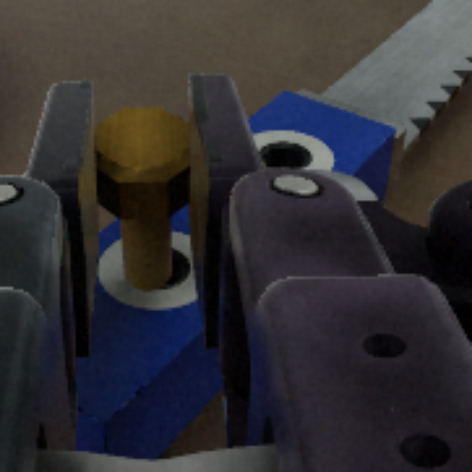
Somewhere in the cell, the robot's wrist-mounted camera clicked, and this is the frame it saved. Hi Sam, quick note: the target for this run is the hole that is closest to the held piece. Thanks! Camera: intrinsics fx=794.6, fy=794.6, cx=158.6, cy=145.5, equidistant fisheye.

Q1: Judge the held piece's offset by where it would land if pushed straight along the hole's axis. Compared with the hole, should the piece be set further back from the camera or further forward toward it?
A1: Further back
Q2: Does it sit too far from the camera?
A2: No.
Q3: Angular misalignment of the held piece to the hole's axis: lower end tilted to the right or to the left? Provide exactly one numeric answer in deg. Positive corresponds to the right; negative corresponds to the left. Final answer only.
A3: 0
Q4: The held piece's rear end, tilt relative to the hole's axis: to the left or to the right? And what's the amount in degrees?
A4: 0°
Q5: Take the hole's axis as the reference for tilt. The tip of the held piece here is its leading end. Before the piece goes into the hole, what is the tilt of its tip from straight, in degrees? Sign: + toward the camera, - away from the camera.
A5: -8°
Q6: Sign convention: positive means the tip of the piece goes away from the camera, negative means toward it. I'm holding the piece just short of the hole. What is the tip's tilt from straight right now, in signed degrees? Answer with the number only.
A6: 8
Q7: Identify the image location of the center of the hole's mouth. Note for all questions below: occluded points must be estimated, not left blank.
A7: [157, 267]
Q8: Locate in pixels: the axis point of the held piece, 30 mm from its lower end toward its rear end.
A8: [142, 139]
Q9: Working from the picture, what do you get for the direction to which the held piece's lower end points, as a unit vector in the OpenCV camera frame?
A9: [0.02, 0.76, 0.64]
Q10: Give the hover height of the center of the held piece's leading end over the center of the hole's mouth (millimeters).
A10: 2.6 mm
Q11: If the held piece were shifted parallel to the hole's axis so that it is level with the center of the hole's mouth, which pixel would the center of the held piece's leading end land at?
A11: [148, 289]
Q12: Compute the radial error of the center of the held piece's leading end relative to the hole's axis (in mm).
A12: 5.7 mm
